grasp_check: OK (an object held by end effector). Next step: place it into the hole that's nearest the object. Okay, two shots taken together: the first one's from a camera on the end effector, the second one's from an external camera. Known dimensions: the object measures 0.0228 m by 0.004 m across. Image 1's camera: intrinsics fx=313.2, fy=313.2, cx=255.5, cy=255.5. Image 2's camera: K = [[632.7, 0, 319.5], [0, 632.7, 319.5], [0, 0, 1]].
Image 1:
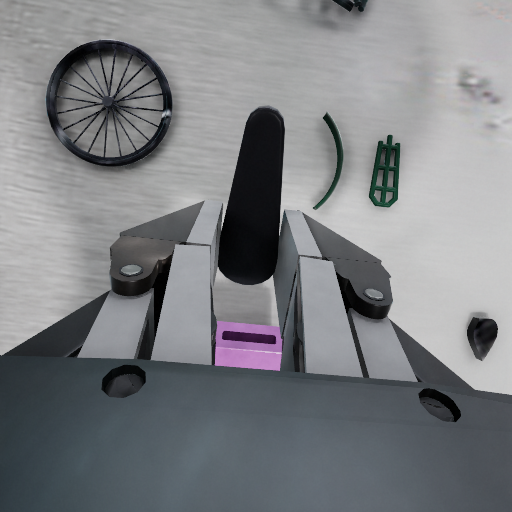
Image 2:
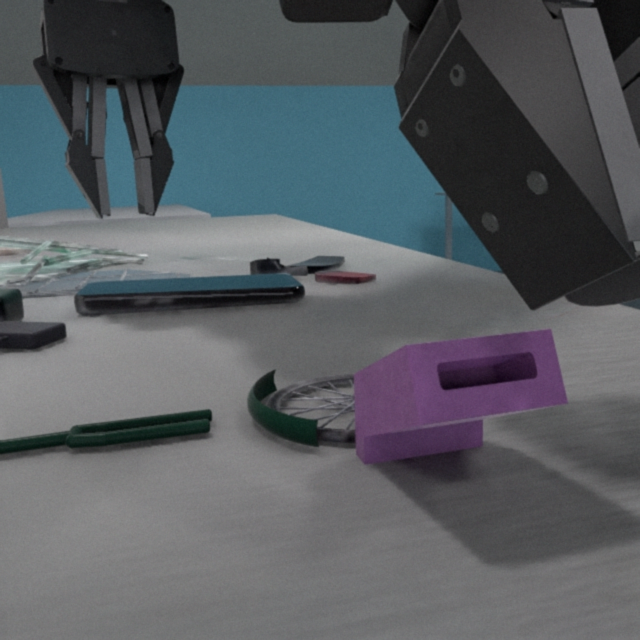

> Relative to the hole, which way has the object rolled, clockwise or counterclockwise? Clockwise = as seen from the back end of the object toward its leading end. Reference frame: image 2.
clockwise

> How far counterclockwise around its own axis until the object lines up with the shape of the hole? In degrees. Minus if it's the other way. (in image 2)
4

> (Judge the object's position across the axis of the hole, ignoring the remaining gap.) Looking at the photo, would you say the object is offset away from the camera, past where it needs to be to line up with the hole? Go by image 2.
Yes

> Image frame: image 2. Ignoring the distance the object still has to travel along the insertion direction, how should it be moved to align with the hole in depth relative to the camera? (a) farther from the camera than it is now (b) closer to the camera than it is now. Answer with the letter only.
b

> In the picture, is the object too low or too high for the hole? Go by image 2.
It's too high in the picture.

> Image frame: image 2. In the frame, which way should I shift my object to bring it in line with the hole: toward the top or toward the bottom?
bottom

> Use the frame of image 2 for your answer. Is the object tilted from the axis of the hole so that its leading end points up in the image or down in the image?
down

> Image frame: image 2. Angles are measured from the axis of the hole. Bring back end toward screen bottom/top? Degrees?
Toward screen bottom, 12°
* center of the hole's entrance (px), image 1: (249, 337)
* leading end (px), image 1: (243, 282)
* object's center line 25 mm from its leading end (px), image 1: (250, 229)
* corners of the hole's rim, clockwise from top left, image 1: (222, 330), (275, 335), (276, 344), (221, 339)
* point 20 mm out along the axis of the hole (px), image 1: (254, 301)
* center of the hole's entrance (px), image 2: (488, 370)
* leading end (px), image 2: (591, 299)
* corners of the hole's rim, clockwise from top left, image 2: (435, 363), (532, 351), (538, 377), (441, 390)
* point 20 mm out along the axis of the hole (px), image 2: (535, 355)
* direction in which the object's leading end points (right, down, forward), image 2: [-0.18, 0.43, 0.88]
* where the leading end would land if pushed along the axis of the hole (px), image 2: (502, 336)
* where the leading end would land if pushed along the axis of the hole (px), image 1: (236, 347)

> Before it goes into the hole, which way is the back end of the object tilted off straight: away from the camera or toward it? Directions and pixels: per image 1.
The back end is tilted 12° toward the camera.

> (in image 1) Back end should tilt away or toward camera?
away
